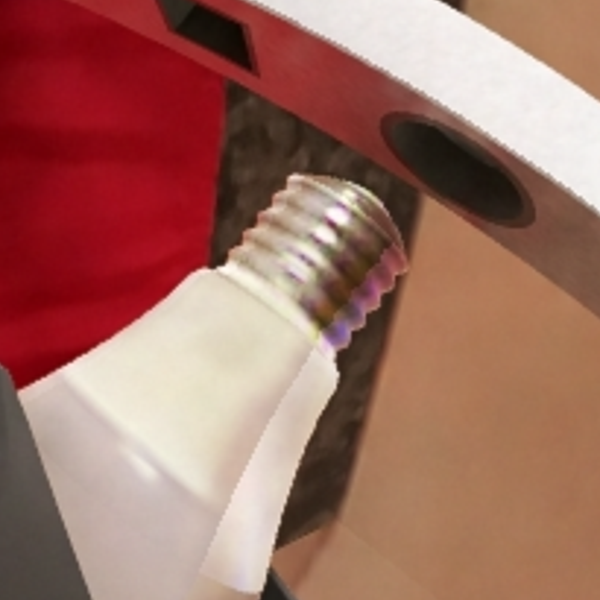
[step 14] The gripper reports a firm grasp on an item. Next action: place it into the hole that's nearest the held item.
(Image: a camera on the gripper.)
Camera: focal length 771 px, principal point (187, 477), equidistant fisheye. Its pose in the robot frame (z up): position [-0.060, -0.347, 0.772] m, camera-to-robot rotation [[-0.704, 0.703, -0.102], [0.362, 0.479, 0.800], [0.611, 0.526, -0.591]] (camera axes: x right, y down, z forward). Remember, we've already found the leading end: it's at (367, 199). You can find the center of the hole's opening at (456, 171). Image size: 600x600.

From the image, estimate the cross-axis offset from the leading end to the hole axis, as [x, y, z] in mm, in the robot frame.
[-2.4, 7.4, 7.2]
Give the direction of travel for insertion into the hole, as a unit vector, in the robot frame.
[-0.95, -0.31, 0.00]
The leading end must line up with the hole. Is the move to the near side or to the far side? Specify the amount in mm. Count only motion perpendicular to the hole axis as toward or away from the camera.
Far side, 2 mm
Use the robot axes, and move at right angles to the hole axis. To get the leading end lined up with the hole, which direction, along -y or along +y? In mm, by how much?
+y, 7 mm
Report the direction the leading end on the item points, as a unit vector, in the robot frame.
[-0.96, -0.26, 0.05]
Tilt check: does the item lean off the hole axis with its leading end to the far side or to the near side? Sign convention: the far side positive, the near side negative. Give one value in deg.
1
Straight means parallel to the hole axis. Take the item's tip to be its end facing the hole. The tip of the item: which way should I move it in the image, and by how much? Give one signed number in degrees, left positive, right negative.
4°
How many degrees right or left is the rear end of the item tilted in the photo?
4° left.
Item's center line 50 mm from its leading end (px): (193, 420)
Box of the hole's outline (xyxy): [391, 121, 523, 220]
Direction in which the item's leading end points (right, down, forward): [0.61, -0.78, -0.14]
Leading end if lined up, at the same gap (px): (414, 235)
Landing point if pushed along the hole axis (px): (411, 135)
